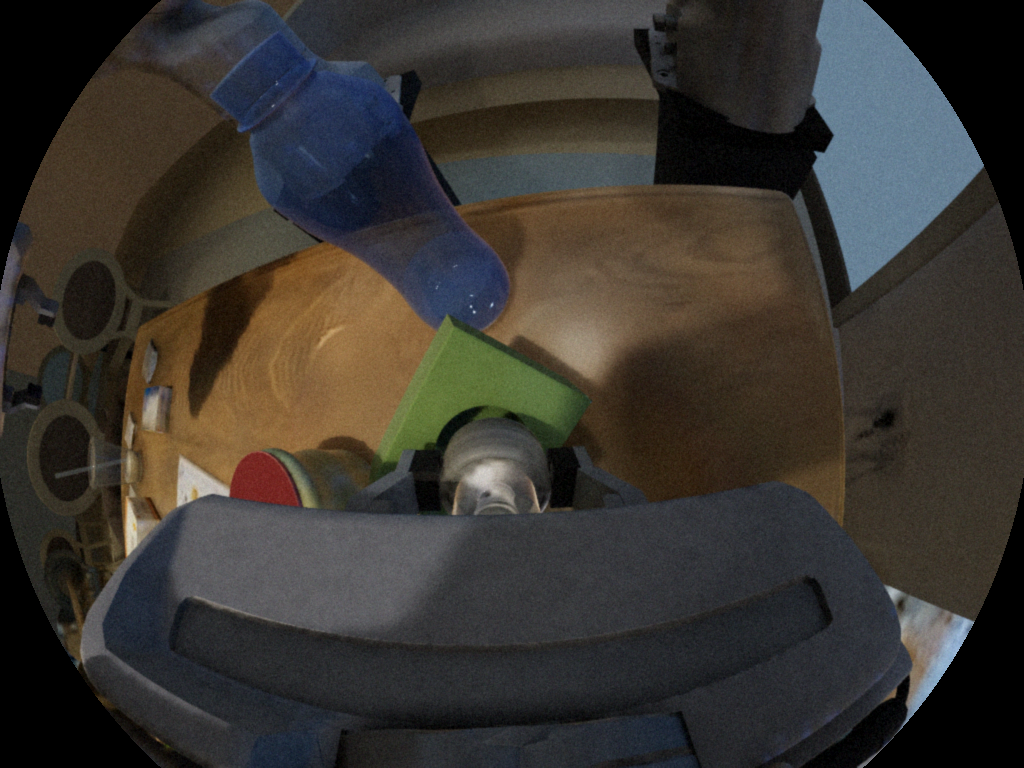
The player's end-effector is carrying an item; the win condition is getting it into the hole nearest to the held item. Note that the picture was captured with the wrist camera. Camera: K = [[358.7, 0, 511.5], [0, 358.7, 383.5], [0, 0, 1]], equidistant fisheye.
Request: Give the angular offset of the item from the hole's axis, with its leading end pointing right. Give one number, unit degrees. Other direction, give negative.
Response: 11

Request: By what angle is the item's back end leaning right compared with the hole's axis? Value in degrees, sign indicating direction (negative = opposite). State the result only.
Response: -11

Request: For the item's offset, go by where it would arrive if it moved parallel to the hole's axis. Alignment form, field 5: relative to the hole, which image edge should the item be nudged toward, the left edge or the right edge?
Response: Left edge

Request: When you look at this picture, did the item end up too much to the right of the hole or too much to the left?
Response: right

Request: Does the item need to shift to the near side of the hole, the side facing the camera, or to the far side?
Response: far

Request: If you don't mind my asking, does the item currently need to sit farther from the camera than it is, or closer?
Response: farther

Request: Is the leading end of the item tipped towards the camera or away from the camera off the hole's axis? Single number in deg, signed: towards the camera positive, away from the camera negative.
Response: -4

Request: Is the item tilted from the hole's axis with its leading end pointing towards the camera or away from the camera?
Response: away

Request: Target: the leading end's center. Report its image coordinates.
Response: x=494, y=460

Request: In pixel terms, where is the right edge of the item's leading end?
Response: x=542, y=447

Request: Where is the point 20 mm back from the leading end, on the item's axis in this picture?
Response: x=495, y=491

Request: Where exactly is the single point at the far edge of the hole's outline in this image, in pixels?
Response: x=497, y=484

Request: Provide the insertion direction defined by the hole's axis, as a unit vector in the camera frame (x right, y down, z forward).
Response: [-0.25, -0.35, 0.90]

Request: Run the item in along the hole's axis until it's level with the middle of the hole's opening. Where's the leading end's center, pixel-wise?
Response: x=487, y=444
